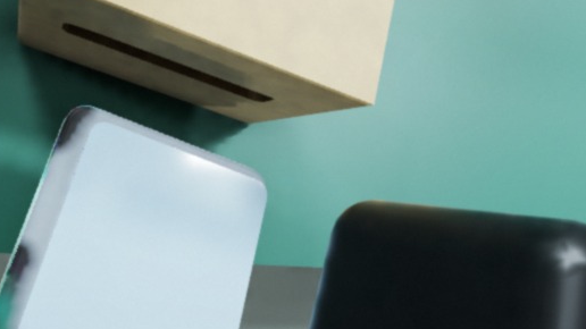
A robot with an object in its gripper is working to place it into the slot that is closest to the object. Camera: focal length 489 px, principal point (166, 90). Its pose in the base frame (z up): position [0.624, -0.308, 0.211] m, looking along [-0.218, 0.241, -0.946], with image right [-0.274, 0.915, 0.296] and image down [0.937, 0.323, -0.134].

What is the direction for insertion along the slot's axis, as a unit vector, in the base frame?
[-1.00, 0.00, 0.00]
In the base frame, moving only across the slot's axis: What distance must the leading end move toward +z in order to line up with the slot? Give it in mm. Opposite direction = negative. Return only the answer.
0
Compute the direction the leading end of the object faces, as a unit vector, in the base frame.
[-0.99, 0.05, -0.13]
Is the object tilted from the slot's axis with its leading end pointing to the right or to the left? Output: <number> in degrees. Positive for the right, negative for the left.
0.9
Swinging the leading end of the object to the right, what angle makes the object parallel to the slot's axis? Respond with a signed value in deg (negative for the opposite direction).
-0.9
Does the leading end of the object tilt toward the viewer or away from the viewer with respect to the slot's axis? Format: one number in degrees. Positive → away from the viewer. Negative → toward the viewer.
7.7
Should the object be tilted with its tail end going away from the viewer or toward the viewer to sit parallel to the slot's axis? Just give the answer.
Away
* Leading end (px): (174, 139)
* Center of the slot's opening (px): (170, 65)
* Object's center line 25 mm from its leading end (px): (154, 208)
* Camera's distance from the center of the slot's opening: 17.8 cm
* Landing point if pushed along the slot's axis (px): (193, 73)
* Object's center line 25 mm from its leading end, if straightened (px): (154, 208)
